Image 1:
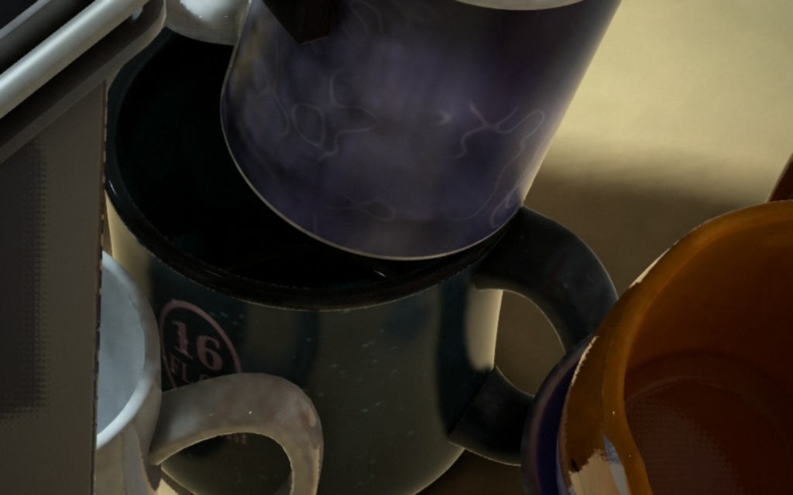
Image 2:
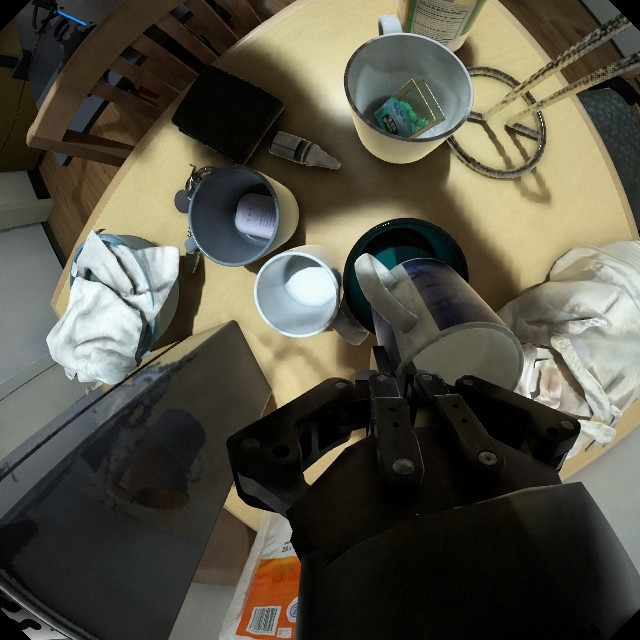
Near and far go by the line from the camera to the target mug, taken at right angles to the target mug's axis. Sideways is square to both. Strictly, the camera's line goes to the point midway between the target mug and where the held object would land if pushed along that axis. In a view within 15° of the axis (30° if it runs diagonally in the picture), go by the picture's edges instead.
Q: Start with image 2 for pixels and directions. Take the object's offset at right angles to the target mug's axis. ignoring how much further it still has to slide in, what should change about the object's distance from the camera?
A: make it closer
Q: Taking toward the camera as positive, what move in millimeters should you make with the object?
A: 15 mm
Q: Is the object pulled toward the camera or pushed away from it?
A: pushed
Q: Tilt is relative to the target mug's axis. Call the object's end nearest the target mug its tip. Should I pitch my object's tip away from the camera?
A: Yes.
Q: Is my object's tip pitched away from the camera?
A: No.
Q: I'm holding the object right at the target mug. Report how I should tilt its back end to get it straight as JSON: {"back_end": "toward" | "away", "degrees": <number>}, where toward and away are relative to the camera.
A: {"back_end": "toward", "degrees": 12}
